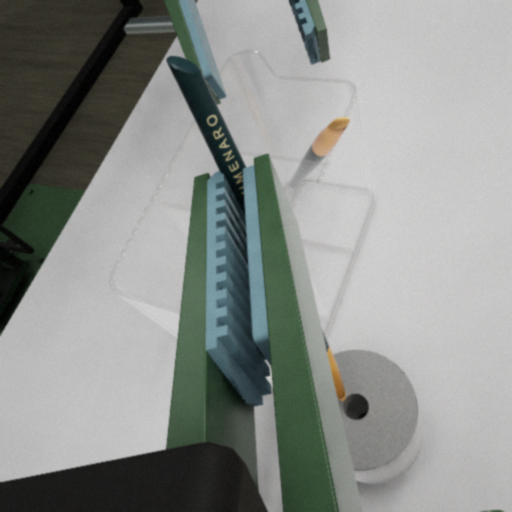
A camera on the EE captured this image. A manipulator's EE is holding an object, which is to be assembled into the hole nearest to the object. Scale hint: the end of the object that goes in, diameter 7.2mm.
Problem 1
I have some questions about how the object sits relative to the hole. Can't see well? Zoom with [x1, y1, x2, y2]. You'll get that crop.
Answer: [290, 340, 390, 440]
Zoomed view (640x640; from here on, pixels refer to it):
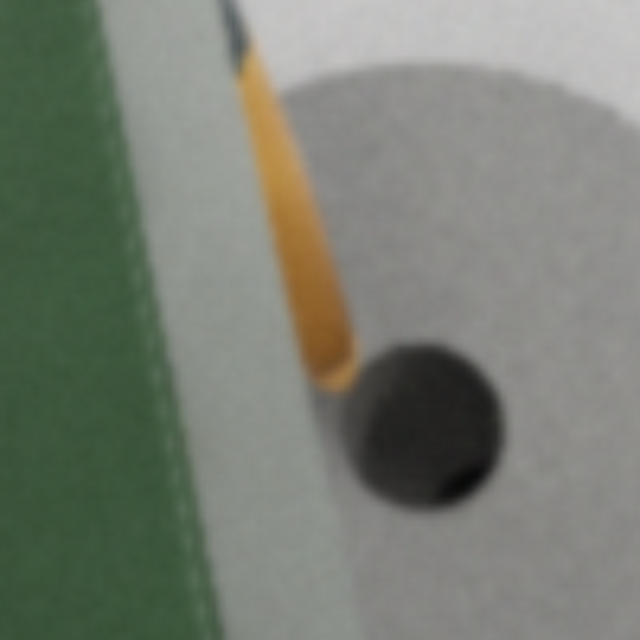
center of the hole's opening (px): (420, 426)
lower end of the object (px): (344, 390)
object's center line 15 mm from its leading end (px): (292, 280)
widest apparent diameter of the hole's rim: 169 px
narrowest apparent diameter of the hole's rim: 164 px
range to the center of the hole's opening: 21.5 cm
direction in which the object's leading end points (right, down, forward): [0.32, 0.63, 0.71]
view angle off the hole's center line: 15.2 deg
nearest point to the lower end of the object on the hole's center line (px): (419, 425)
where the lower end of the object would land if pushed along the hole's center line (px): (345, 391)
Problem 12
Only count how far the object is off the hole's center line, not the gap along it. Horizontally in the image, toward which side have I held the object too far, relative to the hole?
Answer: The left.
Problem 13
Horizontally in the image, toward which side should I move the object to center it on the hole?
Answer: The right.
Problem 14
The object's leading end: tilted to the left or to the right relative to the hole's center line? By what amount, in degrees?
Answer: right, 1.2 deg
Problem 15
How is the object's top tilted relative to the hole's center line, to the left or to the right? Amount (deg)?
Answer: left, 1.2 deg
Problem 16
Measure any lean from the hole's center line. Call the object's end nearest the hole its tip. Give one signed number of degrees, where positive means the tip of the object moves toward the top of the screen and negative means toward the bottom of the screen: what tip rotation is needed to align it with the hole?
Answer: 11.2
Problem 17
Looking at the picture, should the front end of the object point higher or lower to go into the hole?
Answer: higher
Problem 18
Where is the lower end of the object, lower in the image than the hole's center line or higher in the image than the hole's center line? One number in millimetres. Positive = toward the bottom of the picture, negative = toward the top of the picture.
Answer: -2.4
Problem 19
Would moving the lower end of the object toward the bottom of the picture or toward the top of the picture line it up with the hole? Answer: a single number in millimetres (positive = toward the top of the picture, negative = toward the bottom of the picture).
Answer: -2.4
